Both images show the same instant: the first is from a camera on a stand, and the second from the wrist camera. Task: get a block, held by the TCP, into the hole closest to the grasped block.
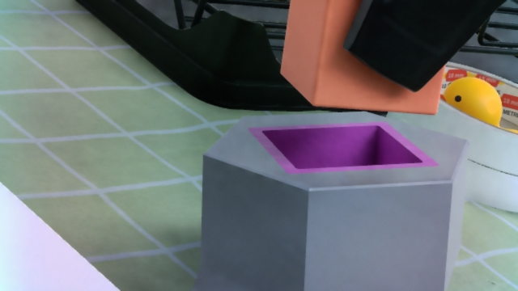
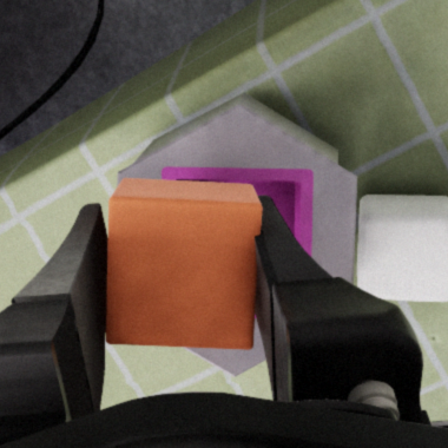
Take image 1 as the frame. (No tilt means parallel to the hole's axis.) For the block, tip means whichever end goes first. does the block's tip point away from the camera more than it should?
no

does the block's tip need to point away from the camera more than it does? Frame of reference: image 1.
yes

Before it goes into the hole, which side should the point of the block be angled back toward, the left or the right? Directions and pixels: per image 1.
It should be angled back toward the right.

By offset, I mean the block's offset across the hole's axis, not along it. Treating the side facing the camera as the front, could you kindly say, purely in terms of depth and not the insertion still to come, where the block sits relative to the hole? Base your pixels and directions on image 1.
In front of it

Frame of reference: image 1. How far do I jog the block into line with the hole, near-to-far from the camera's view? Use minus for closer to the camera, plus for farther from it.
+14.6 mm

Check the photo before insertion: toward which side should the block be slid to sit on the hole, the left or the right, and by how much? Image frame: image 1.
The left, 3.7 mm
